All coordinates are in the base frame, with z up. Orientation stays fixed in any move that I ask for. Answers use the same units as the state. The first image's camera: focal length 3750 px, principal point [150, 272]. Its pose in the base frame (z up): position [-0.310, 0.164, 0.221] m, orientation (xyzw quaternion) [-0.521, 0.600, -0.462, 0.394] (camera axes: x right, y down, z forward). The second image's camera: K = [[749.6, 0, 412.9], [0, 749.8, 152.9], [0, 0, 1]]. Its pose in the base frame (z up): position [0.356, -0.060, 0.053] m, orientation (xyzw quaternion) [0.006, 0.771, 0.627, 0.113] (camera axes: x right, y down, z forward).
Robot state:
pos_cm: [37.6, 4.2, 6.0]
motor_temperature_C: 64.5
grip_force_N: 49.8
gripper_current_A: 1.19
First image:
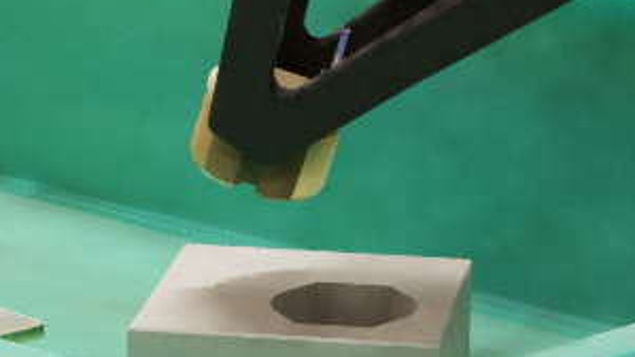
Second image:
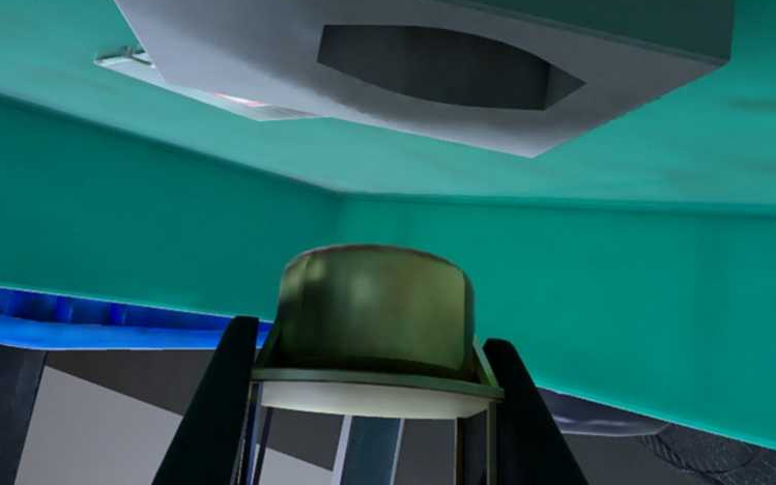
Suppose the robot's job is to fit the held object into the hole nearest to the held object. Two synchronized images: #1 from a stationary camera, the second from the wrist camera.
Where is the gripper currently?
[37.6, 4.2, 6.0]
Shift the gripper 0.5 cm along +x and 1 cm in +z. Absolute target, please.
[38.1, 4.2, 7.0]
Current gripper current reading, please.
1.19 A
